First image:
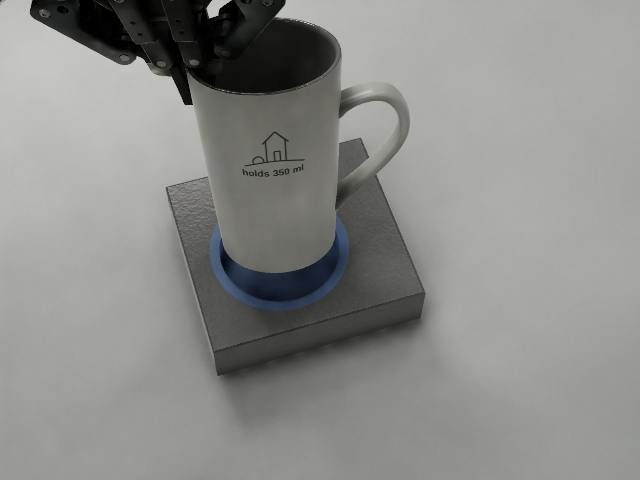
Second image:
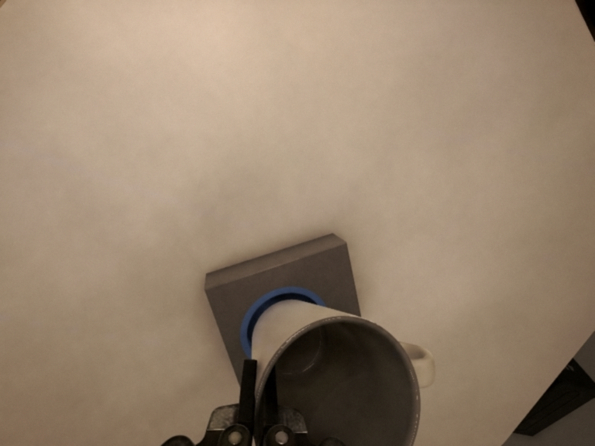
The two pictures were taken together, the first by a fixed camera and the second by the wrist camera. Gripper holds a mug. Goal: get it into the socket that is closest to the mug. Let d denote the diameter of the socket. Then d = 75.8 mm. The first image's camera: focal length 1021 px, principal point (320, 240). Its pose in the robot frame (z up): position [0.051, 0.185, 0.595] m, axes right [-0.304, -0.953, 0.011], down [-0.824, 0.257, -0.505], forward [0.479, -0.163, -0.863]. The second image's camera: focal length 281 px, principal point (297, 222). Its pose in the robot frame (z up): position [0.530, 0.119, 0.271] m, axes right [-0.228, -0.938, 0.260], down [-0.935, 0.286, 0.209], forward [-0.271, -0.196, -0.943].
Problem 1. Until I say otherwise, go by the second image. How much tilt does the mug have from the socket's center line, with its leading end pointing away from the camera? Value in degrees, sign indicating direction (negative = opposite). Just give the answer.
19.7

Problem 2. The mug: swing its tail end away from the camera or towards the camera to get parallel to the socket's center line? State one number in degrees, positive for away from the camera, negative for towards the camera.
19.7

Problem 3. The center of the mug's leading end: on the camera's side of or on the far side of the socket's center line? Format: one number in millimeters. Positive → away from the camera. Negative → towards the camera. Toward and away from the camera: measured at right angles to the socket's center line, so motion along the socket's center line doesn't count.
0.0

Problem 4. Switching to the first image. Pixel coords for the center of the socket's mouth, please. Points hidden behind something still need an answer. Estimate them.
(279, 248)

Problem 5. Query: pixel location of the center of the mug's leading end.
(278, 236)

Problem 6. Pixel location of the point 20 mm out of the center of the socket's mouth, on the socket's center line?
(278, 231)

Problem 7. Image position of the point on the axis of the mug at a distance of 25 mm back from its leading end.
(276, 204)

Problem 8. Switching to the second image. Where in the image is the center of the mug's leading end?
(290, 338)

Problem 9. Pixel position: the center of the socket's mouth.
(286, 329)

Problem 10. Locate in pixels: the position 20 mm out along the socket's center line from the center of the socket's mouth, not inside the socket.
(291, 342)

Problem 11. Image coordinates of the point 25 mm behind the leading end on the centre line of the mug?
(296, 346)

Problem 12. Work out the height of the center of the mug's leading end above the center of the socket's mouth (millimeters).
14.8

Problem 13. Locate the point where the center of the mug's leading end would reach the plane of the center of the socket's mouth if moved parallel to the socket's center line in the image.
(286, 329)

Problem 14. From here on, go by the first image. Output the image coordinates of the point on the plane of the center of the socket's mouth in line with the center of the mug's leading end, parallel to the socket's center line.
(279, 248)
